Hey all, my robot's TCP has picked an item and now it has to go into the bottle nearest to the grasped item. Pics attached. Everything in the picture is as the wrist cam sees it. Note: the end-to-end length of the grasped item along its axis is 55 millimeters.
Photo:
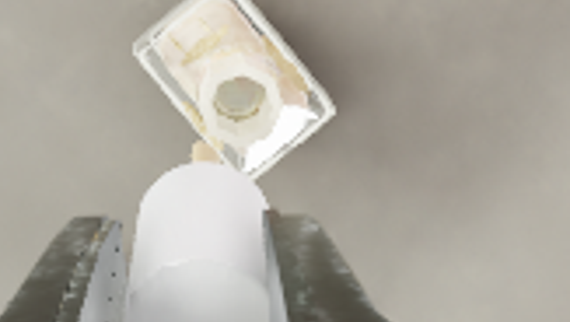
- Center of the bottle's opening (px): (241, 106)
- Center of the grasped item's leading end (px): (206, 150)
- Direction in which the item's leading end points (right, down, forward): [-0.01, -0.31, 0.95]
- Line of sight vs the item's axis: 18 degrees
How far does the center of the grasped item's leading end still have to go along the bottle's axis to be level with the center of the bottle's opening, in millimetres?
Hard to tell from nearly end-on: roughly 0 to 17 mm. A side view would help.
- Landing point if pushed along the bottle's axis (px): (206, 149)
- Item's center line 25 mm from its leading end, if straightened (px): (207, 184)
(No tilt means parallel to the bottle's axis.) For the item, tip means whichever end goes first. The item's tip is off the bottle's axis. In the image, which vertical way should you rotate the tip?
Down
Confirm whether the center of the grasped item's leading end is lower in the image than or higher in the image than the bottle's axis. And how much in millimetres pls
6 mm lower
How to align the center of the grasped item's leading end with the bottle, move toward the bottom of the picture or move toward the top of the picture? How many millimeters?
6 mm up
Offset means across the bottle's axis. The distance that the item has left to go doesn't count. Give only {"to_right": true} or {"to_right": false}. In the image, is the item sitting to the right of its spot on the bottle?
{"to_right": false}
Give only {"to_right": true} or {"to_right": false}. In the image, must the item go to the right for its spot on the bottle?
{"to_right": true}
